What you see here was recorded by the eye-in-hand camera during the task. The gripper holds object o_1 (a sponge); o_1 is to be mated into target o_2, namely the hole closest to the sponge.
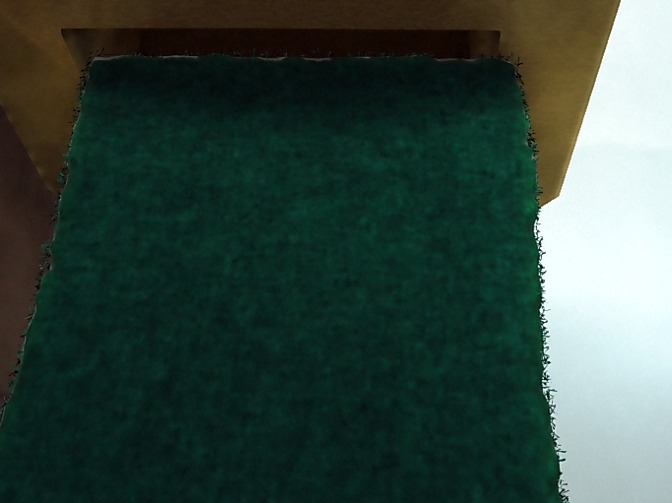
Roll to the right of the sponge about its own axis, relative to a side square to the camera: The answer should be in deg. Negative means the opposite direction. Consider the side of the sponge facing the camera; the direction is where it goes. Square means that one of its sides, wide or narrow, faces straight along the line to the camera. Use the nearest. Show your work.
Across its leading end, its midline runs from (110, 109) to (506, 113)
Square to the camera, that would run from (106, 95) to (502, 127)
So it's rolled about 6° to the left
So: -6

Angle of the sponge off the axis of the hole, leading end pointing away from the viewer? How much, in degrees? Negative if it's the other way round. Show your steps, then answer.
If it were straight, the sponge would be seen about 50° from end-on
It's seen about 46° from end-on
Its rear end leans 50 - 46 = 4° toward the viewer, so its leading end points away from the viewer
So: 4

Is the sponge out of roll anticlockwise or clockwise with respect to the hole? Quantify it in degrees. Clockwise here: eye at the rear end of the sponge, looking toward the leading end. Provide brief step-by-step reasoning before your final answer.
Across its leading end, its midline runs from (110, 109) to (506, 113)
Matched to the hole, that would run from (110, 111) to (506, 111)
So it's rolled about 1° clockwise
So: Clockwise, 1 degree
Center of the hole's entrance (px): (285, 94)
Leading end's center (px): (306, 111)
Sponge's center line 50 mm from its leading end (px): (286, 374)
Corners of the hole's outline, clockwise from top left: (59, 27), (500, 29), (479, 153), (110, 148)
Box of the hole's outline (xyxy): [59, 27, 500, 153]
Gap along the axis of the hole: 3.7 mm
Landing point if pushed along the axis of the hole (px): (308, 95)
